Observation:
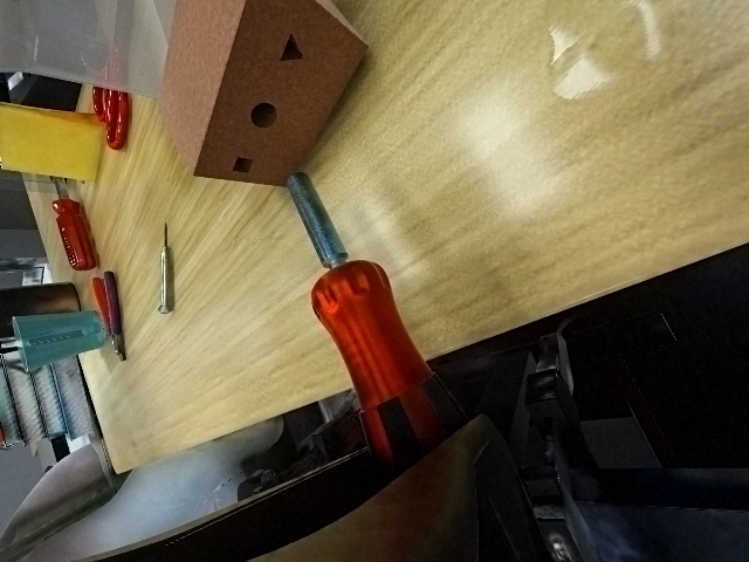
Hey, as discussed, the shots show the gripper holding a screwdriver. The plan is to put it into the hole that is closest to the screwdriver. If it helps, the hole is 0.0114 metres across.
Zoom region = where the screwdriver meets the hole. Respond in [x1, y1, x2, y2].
[200, 50, 390, 240]
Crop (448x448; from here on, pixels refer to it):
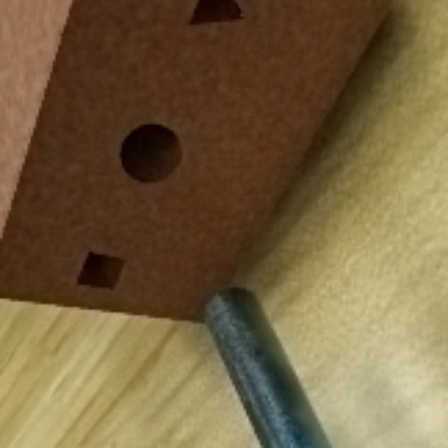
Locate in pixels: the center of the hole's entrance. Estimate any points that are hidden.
[151, 154]
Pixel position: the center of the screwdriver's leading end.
[231, 308]
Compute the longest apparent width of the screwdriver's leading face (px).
59 px
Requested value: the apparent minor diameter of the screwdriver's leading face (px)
43 px
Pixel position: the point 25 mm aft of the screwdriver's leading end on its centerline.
[284, 421]
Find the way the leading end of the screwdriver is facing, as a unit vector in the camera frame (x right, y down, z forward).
[-0.43, -0.85, 0.30]
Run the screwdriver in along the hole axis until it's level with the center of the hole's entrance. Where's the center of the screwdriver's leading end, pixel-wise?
[145, 174]
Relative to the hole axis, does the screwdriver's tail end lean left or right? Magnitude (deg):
Left, 6 deg
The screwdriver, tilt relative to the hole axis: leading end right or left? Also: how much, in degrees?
Right, 6 deg
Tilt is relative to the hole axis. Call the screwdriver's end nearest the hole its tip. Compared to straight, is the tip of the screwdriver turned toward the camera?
No
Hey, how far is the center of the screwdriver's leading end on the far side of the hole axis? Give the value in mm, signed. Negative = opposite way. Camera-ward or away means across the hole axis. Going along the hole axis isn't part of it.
2.8
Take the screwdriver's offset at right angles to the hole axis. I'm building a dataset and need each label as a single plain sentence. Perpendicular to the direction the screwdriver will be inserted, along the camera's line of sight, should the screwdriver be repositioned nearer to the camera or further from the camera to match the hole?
It should be repositioned nearer to the camera.
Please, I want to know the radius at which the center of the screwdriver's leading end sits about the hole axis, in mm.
4.1 mm
